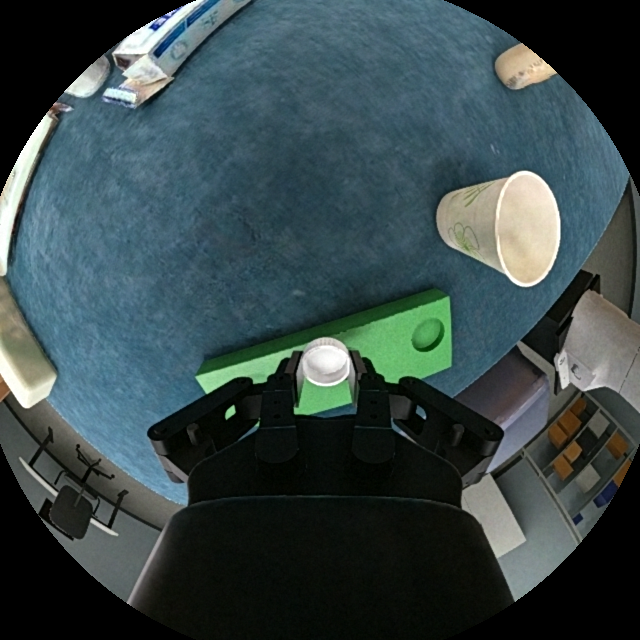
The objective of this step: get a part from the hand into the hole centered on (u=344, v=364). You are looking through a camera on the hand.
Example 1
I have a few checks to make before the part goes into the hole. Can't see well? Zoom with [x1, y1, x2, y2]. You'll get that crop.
[270, 270, 410, 410]
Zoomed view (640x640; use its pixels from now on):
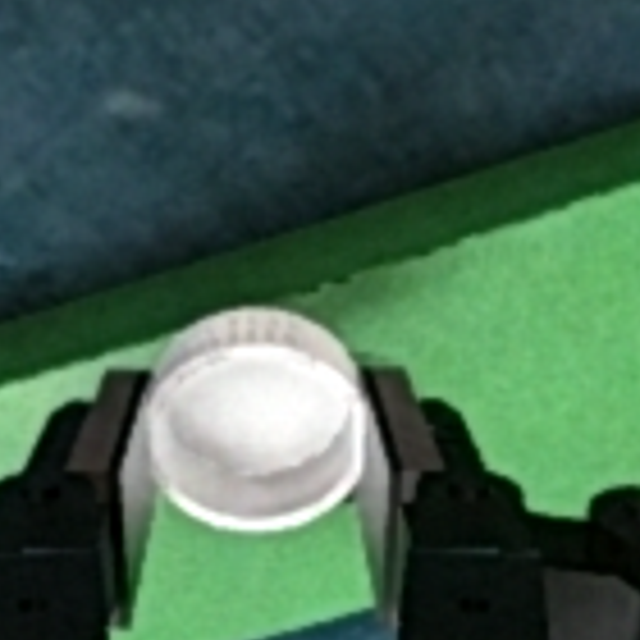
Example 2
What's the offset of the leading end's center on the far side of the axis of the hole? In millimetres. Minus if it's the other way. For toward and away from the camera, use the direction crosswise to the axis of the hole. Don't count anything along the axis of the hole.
-25.5
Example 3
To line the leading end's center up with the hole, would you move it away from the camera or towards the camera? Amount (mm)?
away, 25.5 mm
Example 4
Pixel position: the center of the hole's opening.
[341, 431]
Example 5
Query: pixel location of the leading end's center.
[256, 392]
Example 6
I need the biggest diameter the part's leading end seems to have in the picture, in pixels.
202 px
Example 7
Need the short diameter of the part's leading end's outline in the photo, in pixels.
168 px
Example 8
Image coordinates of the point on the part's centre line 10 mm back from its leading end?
[256, 430]
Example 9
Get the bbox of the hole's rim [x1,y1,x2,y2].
[249, 352, 431, 503]
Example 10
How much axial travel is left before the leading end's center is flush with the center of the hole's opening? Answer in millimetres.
20.1 mm
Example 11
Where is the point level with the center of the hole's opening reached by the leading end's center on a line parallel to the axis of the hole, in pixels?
[244, 328]
